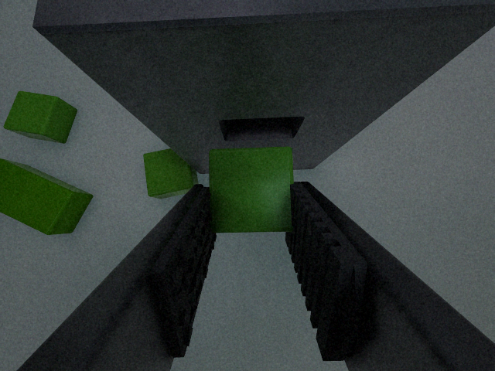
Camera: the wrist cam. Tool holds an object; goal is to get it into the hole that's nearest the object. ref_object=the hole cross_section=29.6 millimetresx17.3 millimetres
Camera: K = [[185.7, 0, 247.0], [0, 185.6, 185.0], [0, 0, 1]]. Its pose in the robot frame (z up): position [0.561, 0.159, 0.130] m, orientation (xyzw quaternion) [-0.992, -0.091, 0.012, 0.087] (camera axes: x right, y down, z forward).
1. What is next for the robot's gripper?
Swing the object's back end 6.2 degrees towards the camera, pivoting on its leading end. Move the object 4.1 mm right and 1.5 mm towards the camera. Then slide it straight in.

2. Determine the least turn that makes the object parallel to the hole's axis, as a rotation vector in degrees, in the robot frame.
[-6, -1, 1]

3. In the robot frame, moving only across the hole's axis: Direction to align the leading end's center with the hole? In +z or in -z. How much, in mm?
1.7 mm +z

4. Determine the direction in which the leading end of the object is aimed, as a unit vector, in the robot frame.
[-0.20, 0.97, 0.11]
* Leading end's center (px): [250, 152]
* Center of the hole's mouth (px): [260, 130]
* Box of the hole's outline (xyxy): [217, 116, 305, 141]
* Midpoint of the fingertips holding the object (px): [251, 213]
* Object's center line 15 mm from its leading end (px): [251, 191]
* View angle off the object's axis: 76.2 degrees
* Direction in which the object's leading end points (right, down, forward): [-0.02, -1.00, 0.07]
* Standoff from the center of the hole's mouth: 8.1 mm
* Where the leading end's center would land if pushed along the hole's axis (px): [249, 132]
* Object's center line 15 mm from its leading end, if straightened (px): [252, 191]
